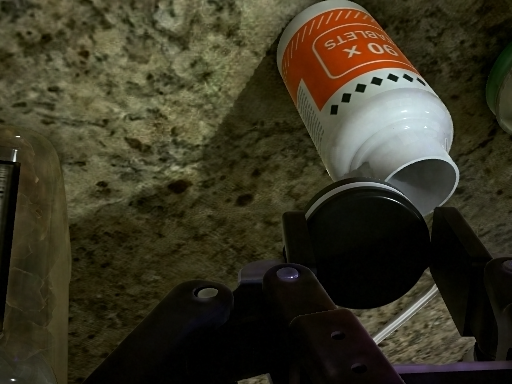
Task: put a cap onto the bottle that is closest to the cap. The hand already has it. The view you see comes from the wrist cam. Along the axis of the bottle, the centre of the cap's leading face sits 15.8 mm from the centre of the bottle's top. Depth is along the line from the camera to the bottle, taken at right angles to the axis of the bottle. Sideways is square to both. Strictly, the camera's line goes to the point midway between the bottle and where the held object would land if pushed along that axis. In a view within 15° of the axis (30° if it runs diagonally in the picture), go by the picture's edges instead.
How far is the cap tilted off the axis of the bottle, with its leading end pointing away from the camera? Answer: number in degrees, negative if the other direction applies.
27.3
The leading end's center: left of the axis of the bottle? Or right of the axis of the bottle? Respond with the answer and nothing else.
left
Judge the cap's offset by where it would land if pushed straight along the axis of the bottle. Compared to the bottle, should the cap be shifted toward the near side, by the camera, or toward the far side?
Toward the far side, 14 mm.
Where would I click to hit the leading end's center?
[356, 235]
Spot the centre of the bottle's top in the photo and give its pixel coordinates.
[417, 190]
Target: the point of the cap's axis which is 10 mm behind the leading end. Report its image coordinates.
[363, 248]
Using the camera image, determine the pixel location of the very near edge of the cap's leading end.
[325, 186]
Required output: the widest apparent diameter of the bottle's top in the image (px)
91
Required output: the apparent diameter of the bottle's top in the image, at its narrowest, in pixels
55
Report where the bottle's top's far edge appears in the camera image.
[428, 214]
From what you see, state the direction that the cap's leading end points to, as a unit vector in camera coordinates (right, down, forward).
[-0.03, -0.32, 0.95]
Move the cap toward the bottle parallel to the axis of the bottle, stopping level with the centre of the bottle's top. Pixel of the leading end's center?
[340, 201]
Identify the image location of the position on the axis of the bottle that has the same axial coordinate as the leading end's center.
[437, 222]
